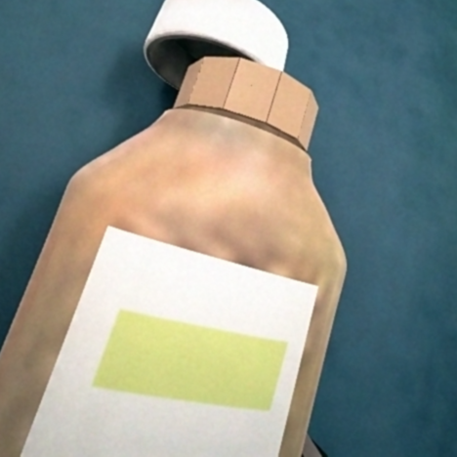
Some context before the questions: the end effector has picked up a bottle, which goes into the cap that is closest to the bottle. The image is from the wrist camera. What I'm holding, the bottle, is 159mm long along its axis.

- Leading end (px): (250, 93)
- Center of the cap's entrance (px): (210, 78)
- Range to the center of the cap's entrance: 9.0 cm
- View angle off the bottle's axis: 68 degrees
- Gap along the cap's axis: 5 mm
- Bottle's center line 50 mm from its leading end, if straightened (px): (194, 287)
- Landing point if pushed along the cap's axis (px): (255, 77)

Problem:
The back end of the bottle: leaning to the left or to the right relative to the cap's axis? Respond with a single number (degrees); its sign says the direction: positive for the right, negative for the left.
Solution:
-1

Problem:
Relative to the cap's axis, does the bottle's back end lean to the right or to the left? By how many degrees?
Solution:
Left, 1 degree

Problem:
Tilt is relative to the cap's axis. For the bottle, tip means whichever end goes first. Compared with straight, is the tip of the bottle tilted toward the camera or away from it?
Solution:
The tip is tilted 3° toward the camera.

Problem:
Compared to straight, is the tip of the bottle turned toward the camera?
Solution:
Yes

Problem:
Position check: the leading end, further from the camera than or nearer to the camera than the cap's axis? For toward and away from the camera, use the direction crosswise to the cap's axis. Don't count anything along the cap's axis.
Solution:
Nearer

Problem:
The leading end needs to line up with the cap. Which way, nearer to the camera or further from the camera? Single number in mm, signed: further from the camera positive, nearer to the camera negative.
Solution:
9
